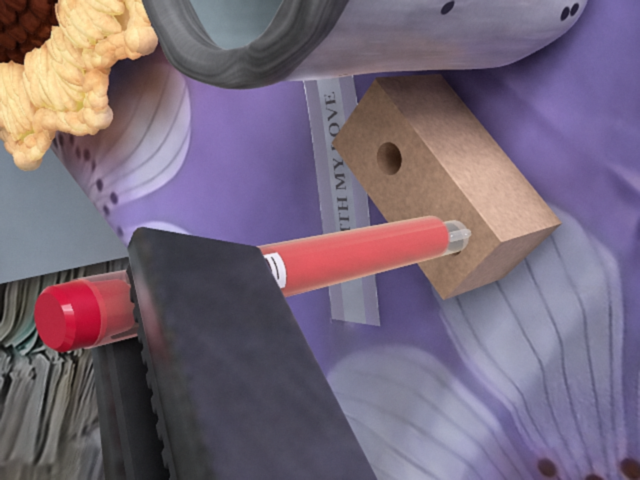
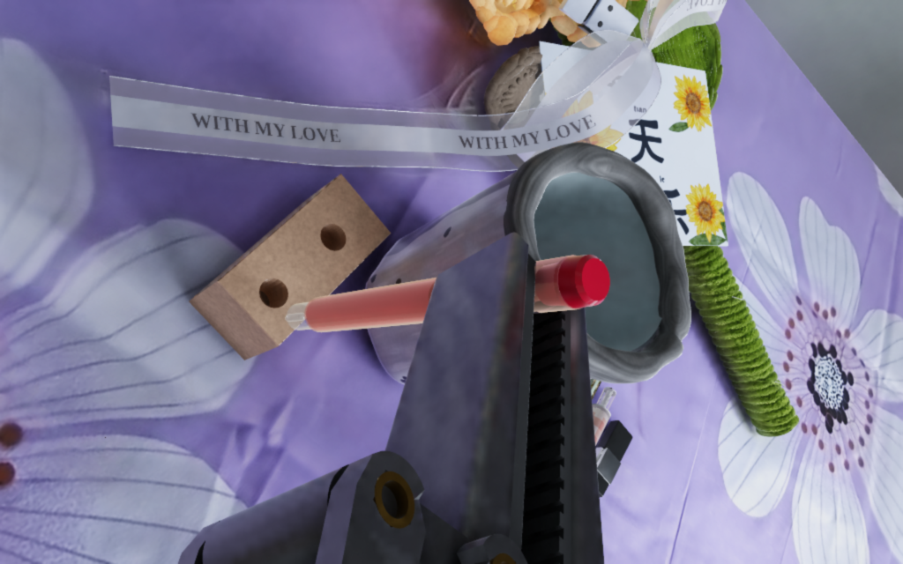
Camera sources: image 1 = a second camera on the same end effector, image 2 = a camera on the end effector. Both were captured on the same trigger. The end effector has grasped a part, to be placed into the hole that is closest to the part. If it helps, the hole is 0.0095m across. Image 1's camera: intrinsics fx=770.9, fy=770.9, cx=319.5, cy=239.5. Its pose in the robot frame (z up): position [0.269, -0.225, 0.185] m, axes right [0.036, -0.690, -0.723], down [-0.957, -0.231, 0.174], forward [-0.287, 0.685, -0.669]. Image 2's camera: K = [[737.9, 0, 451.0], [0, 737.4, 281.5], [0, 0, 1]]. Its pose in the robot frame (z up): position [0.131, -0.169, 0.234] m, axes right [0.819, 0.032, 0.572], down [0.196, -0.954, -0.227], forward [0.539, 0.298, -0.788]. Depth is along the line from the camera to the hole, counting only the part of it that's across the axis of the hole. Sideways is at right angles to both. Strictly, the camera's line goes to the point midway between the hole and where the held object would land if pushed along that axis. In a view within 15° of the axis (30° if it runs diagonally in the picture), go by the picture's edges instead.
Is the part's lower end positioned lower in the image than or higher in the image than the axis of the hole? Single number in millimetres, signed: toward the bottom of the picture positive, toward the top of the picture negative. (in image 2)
+8.9
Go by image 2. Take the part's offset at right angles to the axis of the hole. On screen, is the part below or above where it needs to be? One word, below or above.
below
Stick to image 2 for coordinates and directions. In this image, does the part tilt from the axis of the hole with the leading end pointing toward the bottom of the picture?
No
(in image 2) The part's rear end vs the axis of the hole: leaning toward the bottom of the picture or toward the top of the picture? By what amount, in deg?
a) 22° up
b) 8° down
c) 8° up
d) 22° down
b
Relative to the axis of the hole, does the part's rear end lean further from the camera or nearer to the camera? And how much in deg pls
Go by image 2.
0°
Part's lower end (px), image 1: (468, 232)
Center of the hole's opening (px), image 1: (449, 239)
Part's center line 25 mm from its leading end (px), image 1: (417, 244)
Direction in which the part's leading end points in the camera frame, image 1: [0.63, -0.12, 0.77]
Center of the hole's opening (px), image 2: (273, 293)
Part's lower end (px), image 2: (287, 318)
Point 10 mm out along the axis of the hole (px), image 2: (286, 286)
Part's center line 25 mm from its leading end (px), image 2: (327, 313)
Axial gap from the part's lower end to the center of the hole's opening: 2.5 mm
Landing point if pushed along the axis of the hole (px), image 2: (284, 319)
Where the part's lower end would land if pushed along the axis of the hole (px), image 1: (474, 231)
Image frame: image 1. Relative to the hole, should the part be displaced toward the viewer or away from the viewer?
Away from the viewer
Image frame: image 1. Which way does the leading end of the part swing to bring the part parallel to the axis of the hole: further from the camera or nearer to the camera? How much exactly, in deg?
Nearer, 8°
